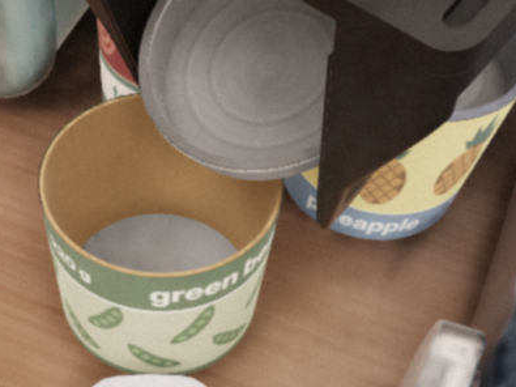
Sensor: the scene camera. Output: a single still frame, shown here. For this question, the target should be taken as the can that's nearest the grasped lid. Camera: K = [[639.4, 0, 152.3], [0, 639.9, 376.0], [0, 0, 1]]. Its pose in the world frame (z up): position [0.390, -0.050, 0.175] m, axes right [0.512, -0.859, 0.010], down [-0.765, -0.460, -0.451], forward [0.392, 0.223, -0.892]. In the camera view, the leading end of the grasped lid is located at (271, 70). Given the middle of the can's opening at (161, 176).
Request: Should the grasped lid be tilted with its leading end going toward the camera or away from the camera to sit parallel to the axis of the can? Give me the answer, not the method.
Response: Toward

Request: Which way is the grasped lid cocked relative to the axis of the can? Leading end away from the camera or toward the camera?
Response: Away

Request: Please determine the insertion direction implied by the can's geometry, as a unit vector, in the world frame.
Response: [0.00, 0.00, -1.00]

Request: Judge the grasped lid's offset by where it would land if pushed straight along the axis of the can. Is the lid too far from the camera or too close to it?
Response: Too far from the camera, by 25 mm.

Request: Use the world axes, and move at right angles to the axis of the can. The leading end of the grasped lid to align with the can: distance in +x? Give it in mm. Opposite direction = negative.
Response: -32

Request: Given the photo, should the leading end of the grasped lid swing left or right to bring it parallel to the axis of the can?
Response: Left

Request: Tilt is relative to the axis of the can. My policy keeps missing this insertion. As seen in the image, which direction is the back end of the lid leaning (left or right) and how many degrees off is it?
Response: Left, 15 degrees

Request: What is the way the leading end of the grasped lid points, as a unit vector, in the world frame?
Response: [0.40, -0.11, -0.91]

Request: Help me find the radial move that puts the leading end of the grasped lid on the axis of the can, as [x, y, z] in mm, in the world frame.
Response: [-32.4, 12.9, 0.0]

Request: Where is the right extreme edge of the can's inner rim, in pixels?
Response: (279, 189)

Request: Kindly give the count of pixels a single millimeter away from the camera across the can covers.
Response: 2.9

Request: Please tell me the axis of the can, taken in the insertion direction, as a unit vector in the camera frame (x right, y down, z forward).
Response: [-0.01, 0.45, 0.89]

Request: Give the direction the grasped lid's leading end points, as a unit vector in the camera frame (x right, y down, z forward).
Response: [0.29, 0.15, 0.95]

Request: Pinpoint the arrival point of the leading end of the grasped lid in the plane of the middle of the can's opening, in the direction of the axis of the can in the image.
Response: (262, 118)
